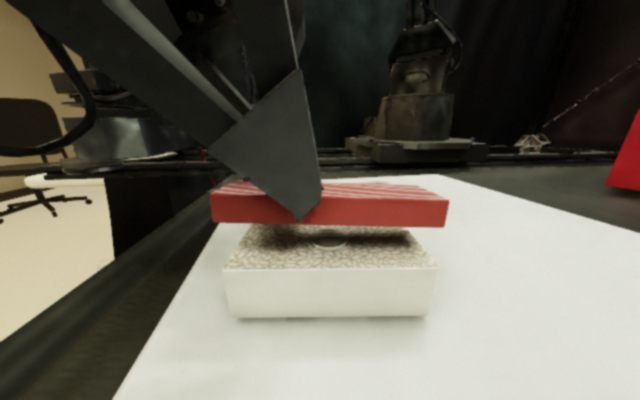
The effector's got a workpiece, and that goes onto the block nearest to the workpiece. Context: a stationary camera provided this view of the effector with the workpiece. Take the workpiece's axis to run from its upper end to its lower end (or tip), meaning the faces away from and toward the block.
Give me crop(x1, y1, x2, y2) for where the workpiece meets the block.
crop(150, 60, 490, 400)
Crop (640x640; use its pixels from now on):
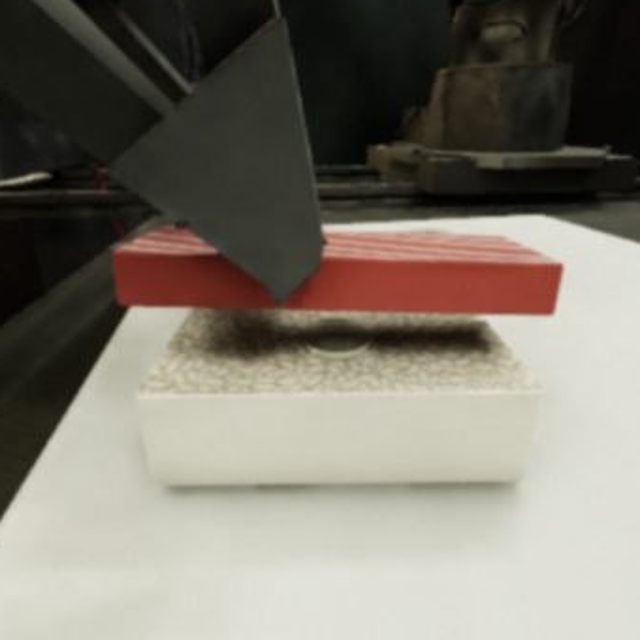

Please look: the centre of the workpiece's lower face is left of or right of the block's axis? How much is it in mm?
0 mm

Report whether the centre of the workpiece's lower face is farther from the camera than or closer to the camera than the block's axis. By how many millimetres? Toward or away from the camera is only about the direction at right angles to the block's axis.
0 mm

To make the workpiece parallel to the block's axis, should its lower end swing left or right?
Right

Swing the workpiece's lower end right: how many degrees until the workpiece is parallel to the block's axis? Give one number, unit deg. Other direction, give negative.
2

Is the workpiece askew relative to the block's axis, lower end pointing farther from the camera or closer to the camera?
Closer

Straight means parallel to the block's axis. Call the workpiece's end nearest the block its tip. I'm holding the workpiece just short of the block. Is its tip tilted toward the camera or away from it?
Toward the camera.
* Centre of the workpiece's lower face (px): (336, 288)
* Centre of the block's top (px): (336, 333)
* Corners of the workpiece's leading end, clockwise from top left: (114, 307), (167, 266), (494, 275), (560, 317)
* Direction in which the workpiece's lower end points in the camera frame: [-0.03, 0.96, 0.27]
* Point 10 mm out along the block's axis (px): (336, 289)
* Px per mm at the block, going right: 4.8
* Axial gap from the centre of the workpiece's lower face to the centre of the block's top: 10 mm
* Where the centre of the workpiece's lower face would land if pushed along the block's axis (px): (336, 333)
